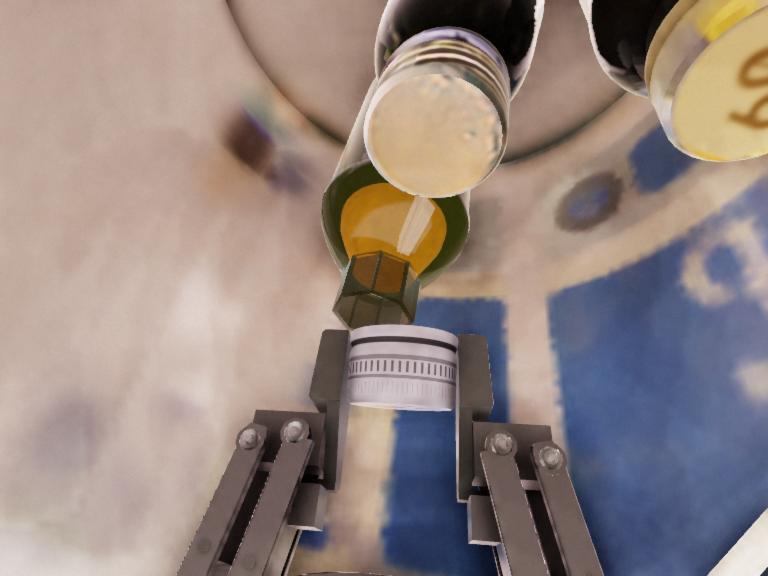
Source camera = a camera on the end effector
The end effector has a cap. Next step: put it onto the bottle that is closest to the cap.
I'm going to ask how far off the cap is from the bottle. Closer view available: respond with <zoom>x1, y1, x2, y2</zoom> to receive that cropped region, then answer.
<zoom>300, 230, 530, 460</zoom>
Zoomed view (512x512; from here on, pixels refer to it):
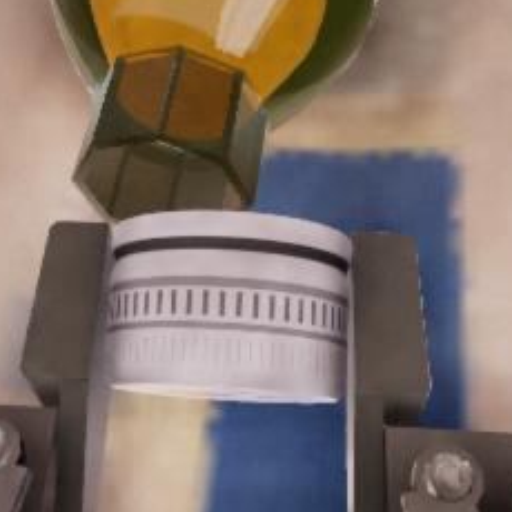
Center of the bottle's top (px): [162, 192]
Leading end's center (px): [231, 239]
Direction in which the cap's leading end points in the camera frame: [0.06, -0.95, 0.32]
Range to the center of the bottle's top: 12.3 cm
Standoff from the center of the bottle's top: 5 mm
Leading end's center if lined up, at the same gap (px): [153, 227]
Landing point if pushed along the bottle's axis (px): [237, 203]
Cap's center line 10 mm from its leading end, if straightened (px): [218, 310]
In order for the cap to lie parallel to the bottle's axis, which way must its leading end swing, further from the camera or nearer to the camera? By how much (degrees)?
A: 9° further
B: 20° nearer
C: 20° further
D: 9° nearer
C
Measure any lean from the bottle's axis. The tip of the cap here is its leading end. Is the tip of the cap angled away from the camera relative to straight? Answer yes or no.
no
